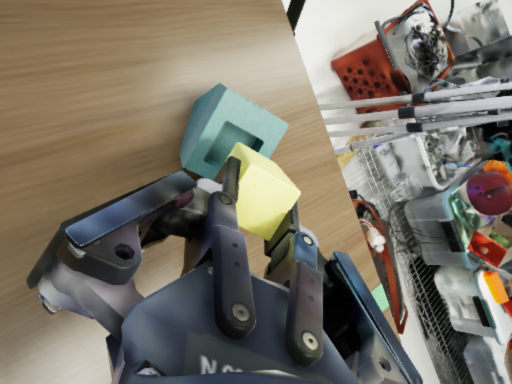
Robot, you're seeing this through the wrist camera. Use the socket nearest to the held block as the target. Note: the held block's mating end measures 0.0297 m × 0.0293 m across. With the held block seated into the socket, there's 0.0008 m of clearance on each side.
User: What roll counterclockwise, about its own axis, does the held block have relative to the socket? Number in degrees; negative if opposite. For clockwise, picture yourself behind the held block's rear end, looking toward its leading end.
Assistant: -1
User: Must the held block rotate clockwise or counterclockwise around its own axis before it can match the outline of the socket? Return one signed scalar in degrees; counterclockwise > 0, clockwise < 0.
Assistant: 1
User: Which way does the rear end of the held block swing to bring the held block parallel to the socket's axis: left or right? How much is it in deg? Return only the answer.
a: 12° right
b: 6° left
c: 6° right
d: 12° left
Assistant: c
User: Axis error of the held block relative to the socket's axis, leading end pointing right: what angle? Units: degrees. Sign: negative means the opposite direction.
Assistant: 6
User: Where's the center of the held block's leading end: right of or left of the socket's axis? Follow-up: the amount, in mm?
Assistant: right, 1.9 mm
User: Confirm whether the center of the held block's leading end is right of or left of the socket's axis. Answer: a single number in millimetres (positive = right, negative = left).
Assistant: 1.9
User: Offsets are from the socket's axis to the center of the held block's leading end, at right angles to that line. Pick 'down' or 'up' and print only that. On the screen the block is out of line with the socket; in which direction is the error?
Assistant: down
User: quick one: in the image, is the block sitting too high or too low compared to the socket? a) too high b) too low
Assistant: b
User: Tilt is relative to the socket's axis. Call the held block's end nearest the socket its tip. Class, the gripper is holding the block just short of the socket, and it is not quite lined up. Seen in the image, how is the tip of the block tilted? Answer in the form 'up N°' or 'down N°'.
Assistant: down 5°
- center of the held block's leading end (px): (245, 173)
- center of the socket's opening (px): (234, 151)
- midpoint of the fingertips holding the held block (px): (253, 186)
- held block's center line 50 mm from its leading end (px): (257, 198)
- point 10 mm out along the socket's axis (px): (237, 155)
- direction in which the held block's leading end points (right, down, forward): [-0.15, -0.30, 0.94]
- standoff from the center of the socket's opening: 25.2 mm
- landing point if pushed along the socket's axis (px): (237, 161)
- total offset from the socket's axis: 7.3 mm
